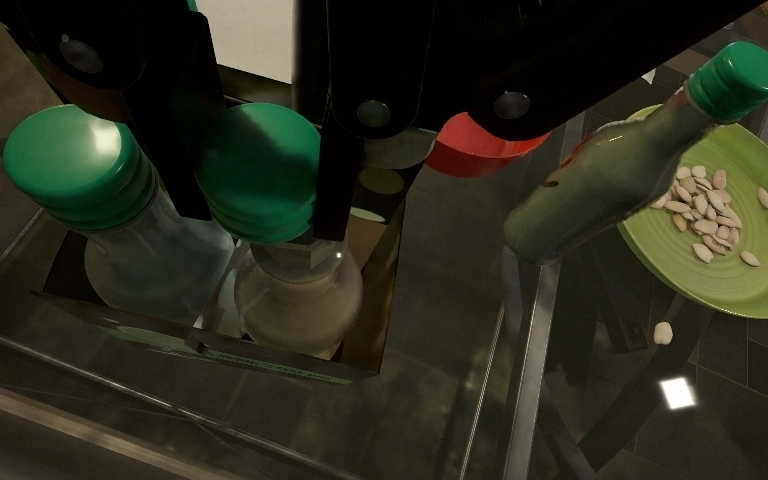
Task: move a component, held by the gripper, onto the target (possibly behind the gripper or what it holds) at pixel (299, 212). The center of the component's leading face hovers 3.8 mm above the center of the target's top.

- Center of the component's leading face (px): (268, 193)
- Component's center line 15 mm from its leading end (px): (262, 156)
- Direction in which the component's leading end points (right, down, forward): [-0.18, 0.37, 0.91]
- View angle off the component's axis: 28°
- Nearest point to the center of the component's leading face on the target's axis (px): (299, 204)

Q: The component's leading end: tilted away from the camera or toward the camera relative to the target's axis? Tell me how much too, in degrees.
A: Away, 1°

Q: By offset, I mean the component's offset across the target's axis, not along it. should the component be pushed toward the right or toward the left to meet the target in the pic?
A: toward the right

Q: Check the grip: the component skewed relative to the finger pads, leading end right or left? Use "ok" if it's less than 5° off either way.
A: ok

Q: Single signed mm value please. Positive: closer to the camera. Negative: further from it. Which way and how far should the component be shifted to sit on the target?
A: 3

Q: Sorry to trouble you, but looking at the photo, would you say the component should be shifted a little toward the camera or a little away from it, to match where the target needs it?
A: toward
